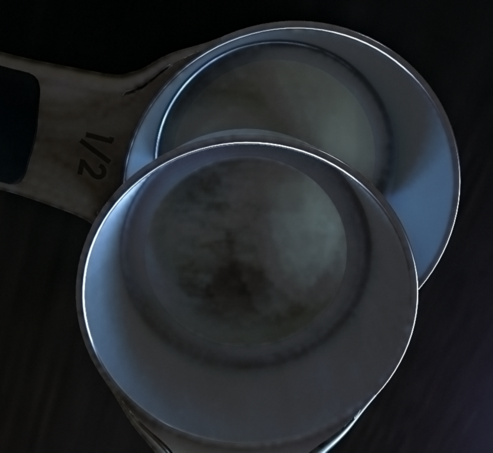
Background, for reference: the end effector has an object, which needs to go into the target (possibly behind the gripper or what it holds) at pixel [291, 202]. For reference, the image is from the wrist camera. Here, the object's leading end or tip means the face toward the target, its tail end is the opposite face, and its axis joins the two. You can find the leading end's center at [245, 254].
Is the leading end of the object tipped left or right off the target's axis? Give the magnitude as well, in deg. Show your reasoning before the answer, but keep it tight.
Leading end at [245, 254]
20 mm back along its center line: [246, 292]
If it were straight, that would be at [252, 296]
The difference has a component of 4.4 px left
At about 5.53 px/mm, that's 4.4 / 5.53 = 0.8 mm
Its tail end leans asin(0.8 / 20) = 2° that way, so its leading end points right
Answer: 2 degrees right

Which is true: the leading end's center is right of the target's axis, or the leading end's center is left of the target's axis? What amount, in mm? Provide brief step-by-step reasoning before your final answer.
Leading end at [245, 254], target at [291, 202]
Gap along the axis ≈ 3.0 mm
Pushed straight in, it lands at [244, 249]
Its miss has a component of 57.4 px left
Scale that way ≈ 4.69 px/mm
Offset = 57.4 / 4.69 = 12.2 mm
Answer: 12.2 mm left

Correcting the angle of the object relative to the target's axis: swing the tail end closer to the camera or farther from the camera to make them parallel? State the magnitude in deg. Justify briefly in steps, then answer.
If it were straight, the object would be seen about 22° from end-on
It's seen about 20° from end-on
Its tail end leans 22 - 20 = 2° closer to the camera, so its leading end points farther from the camera
Answer: 2 degrees farther

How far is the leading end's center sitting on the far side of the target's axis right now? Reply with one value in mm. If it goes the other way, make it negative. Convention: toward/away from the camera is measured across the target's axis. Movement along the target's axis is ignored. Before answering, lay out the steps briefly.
Leading end at [245, 254], target at [291, 202]
Gap along the axis ≈ 3.0 mm
Pushed straight in, it lands at [244, 249]
Its miss has a component of 32.5 px farther from the camera
Scale that way ≈ 4.4 px/mm
Offset = 32.5 / 4.4 = 7.4 mm
Answer: 7.4

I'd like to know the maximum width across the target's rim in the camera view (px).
332

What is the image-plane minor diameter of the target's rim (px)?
312

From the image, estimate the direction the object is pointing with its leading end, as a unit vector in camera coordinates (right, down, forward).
[0.00, -0.30, 0.95]

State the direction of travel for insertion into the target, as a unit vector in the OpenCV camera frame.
[-0.05, -0.33, 0.94]

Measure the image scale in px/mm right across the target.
4.8
